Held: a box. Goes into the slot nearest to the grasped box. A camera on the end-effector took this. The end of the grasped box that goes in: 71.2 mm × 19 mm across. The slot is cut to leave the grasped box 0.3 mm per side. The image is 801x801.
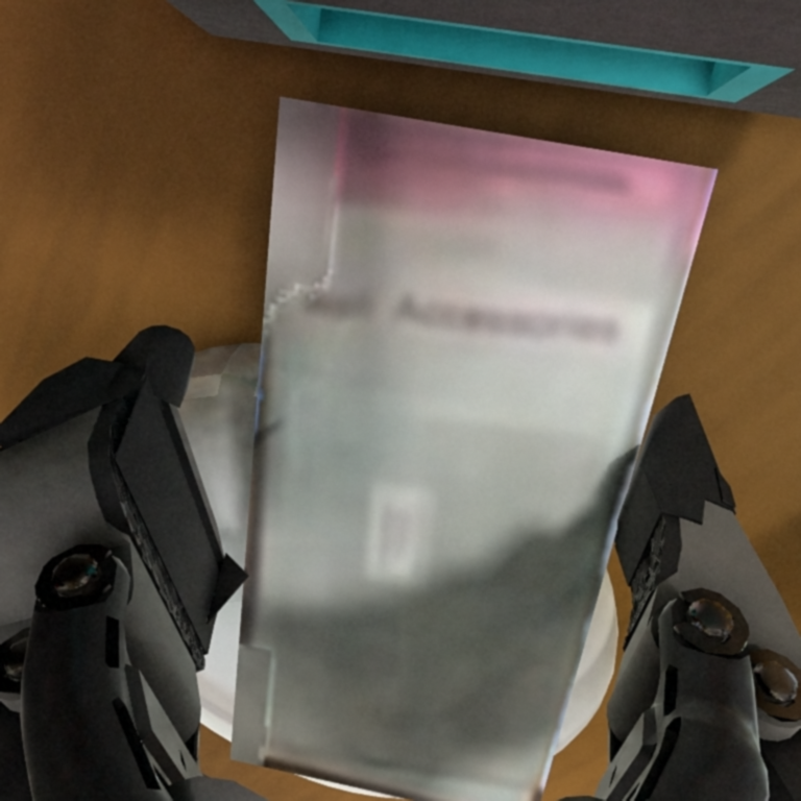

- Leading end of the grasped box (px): (492, 139)
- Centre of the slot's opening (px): (509, 52)
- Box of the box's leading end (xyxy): [279, 96, 718, 176]
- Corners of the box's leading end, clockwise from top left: (279, 96), (718, 169), (680, 176), (308, 114)
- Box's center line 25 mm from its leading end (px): (465, 281)
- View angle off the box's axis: 84°
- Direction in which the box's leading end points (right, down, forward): [0.16, -0.94, -0.30]
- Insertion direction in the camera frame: [0.16, -0.95, -0.26]
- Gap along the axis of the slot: 13.7 mm
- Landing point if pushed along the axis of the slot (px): (508, 53)
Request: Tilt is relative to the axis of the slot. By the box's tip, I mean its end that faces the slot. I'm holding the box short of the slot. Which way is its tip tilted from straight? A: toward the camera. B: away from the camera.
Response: A
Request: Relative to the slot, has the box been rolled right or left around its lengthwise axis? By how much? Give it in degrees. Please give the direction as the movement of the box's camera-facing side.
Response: 1° right
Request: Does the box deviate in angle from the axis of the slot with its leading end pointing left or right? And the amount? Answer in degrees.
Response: 1° right
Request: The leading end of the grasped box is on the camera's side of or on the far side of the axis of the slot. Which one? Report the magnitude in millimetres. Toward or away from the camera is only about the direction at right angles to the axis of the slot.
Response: 0.3 mm to the far side
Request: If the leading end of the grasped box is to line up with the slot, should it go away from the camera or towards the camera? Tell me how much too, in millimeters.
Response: 0.3 mm towards
